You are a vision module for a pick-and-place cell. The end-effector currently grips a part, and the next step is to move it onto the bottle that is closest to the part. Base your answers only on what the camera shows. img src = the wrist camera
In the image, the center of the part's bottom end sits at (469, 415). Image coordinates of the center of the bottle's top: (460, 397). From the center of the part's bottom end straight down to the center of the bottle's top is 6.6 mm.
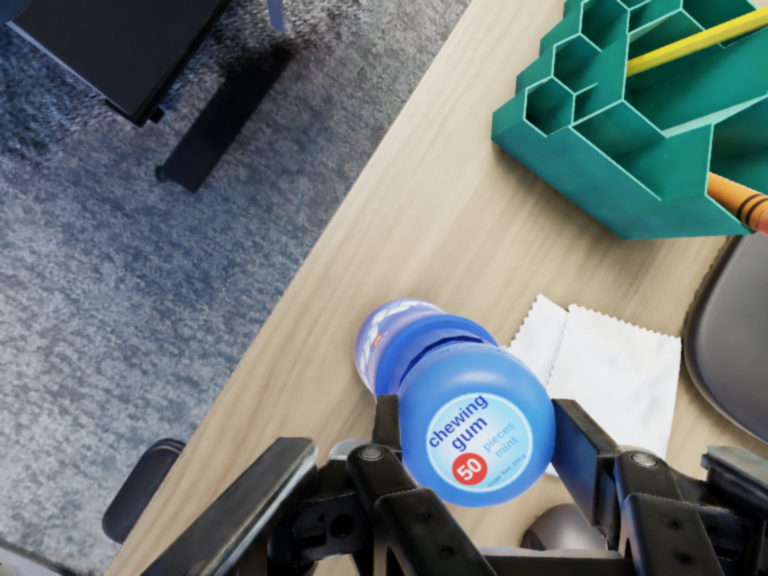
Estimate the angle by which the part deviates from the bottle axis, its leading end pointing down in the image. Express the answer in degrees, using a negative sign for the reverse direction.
-5
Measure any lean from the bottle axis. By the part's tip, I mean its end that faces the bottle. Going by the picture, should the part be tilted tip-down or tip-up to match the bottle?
tip-down
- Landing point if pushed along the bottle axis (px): (463, 409)
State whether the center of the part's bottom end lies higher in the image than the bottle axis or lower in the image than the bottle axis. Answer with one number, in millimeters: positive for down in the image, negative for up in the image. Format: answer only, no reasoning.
4.7
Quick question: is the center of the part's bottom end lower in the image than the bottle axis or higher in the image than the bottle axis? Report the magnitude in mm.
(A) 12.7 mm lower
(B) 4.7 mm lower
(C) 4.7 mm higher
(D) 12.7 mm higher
B
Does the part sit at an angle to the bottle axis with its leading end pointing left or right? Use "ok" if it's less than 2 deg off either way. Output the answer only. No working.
Right
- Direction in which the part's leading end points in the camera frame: [0.04, -0.16, 0.99]
